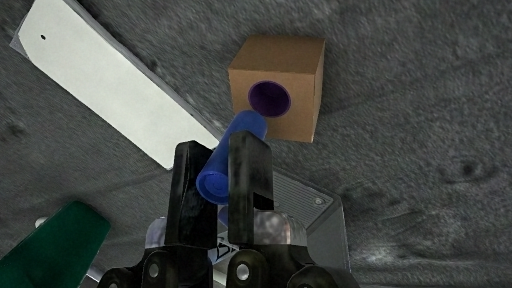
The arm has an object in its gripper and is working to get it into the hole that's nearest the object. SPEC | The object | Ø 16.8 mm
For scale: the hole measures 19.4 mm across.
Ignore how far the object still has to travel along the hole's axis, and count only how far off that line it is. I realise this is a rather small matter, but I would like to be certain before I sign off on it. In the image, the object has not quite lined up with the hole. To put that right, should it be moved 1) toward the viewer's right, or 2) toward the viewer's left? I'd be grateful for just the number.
1
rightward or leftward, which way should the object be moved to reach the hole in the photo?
rightward
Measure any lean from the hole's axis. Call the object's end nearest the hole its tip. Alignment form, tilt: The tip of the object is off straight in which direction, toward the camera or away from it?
The tip is off straight by 8° away from the camera.
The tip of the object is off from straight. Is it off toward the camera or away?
away
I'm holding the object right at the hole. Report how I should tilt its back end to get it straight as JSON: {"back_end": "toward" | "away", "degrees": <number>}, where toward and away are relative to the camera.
{"back_end": "away", "degrees": 8}
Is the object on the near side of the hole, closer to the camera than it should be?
No
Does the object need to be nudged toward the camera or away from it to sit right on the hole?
Toward it
